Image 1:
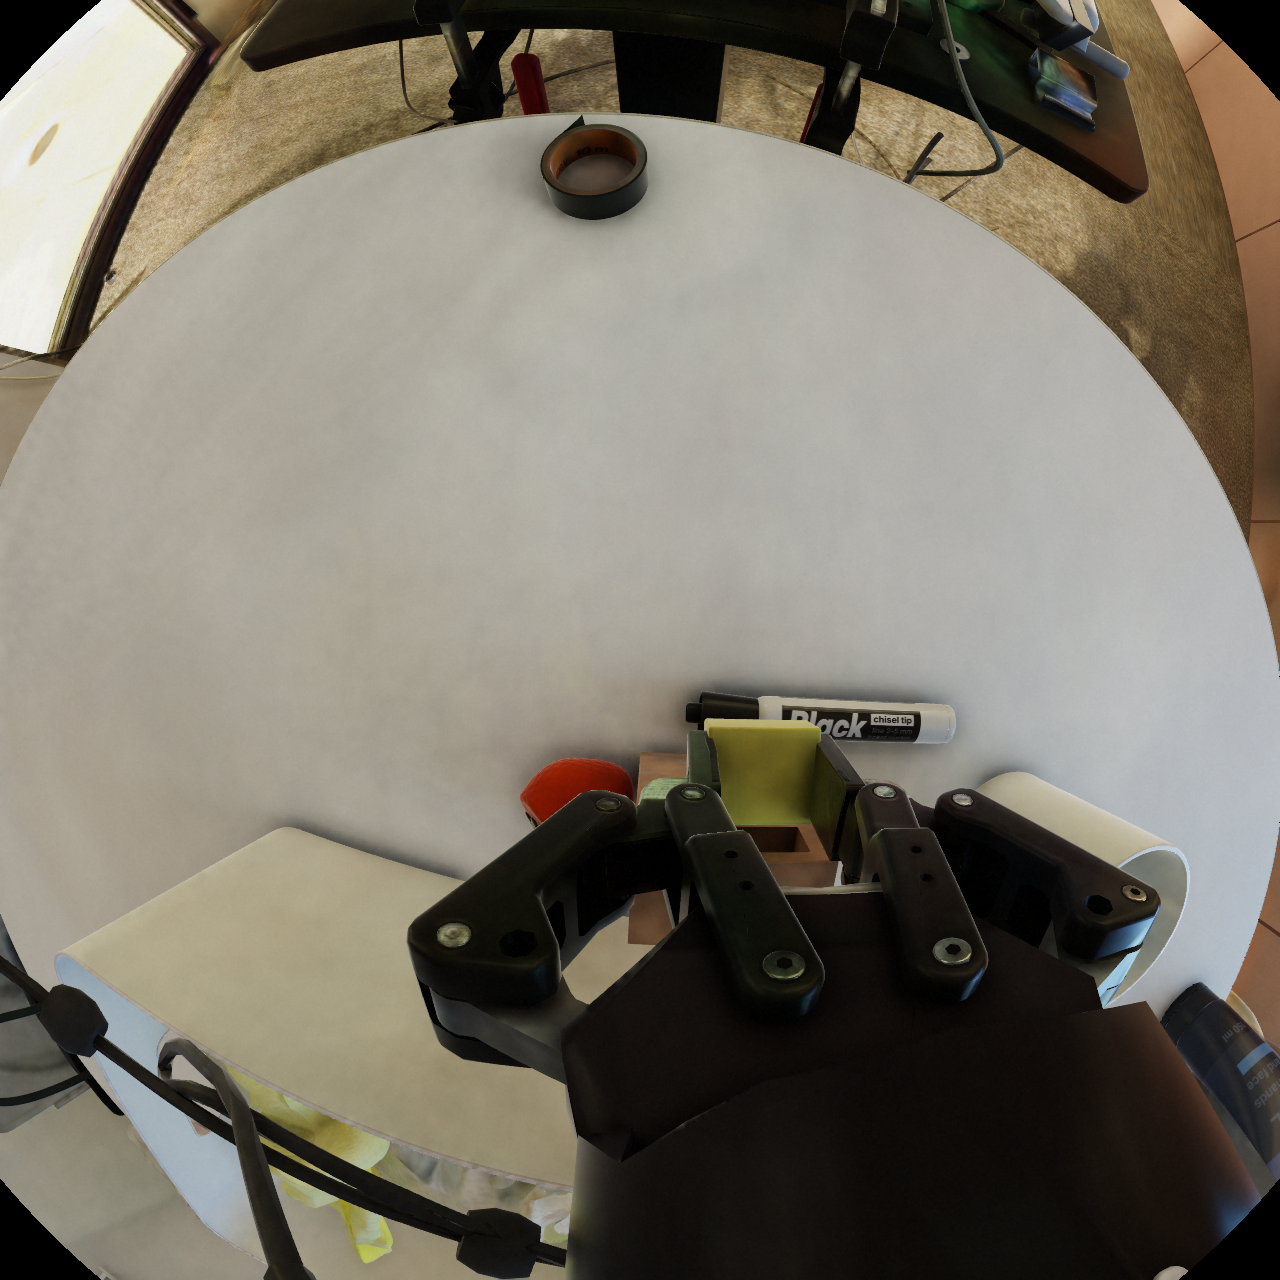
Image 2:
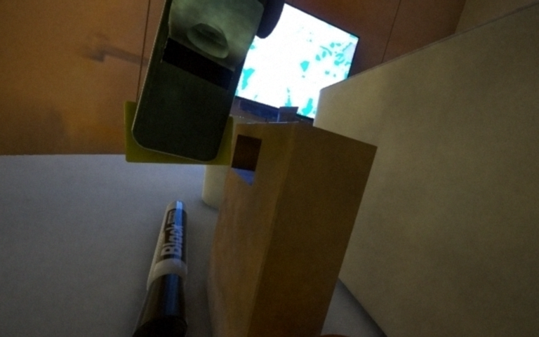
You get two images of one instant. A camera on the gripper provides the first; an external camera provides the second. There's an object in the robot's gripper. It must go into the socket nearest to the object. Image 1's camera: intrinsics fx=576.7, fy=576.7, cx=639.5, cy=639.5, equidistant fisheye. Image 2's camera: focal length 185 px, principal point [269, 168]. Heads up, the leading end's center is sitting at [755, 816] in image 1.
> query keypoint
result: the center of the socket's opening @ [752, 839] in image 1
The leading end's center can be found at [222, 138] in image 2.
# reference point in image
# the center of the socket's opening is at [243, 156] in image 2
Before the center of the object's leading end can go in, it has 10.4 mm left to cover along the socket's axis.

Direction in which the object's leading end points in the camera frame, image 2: [0.90, 0.02, 0.44]
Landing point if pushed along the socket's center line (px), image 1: [751, 847]
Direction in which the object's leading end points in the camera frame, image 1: [-0.03, 1.00, 0.02]
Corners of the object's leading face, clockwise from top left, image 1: [699, 808], [800, 808], [813, 824], [703, 825]
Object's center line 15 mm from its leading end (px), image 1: [758, 768]
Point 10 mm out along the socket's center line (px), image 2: [220, 151]
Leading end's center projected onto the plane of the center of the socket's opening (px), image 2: [247, 143]
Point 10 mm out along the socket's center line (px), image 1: [755, 810]

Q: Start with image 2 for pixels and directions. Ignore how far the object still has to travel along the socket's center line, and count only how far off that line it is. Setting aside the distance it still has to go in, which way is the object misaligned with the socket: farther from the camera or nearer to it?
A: Nearer

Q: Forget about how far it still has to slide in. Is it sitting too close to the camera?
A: Yes
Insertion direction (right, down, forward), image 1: [-0.05, 0.99, 0.14]

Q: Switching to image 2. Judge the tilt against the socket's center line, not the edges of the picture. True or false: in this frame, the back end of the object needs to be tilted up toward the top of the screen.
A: True

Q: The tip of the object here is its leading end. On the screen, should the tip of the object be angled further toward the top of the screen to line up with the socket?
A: No
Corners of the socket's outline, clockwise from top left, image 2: [237, 134], [262, 138], [251, 186], [231, 167]

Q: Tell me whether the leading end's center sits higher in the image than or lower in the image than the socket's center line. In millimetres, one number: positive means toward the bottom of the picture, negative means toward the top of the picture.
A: -5.5

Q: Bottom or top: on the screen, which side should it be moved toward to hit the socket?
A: bottom
